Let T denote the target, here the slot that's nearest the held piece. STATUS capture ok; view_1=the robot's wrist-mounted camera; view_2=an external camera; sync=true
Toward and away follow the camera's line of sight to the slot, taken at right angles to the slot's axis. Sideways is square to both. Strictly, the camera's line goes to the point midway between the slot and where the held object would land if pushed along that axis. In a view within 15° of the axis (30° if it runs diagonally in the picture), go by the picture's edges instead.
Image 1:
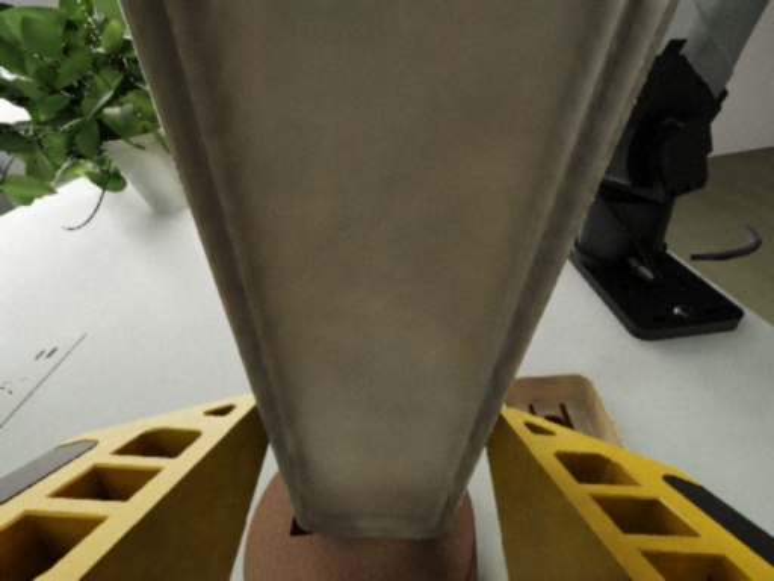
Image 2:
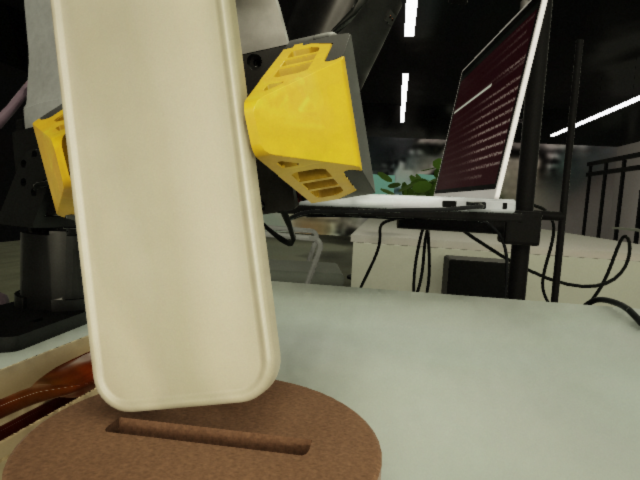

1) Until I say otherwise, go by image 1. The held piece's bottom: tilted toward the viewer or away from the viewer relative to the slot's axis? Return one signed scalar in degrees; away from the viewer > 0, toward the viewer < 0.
10
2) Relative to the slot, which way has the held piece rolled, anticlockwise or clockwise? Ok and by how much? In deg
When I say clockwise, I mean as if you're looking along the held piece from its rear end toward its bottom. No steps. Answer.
3° clockwise
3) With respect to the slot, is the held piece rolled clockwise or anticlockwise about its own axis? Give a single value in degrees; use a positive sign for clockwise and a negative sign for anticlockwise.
3
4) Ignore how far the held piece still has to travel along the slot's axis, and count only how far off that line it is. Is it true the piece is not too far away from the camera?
Yes
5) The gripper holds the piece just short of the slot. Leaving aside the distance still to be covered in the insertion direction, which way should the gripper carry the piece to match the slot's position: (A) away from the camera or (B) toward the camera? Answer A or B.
A
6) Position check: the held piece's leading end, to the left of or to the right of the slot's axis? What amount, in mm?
4 mm right
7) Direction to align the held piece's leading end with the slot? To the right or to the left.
left
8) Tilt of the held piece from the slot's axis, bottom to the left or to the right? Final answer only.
left
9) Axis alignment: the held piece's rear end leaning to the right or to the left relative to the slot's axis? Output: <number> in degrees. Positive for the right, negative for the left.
8
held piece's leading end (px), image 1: (373, 526)
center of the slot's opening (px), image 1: (357, 518)
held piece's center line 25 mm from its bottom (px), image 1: (375, 501)
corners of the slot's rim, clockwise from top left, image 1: (293, 513), (424, 499), (426, 523), (289, 536)
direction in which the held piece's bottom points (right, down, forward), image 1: [-0.04, 0.76, 0.65]
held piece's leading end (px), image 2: (189, 406)
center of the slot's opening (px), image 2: (207, 435)
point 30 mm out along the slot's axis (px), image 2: (212, 326)
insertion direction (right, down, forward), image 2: [-0.06, 1.00, 0.08]
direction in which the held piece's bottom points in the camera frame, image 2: [0.13, 0.99, -0.04]
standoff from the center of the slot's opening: 5 mm
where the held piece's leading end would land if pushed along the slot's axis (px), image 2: (188, 422)
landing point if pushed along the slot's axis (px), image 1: (376, 532)
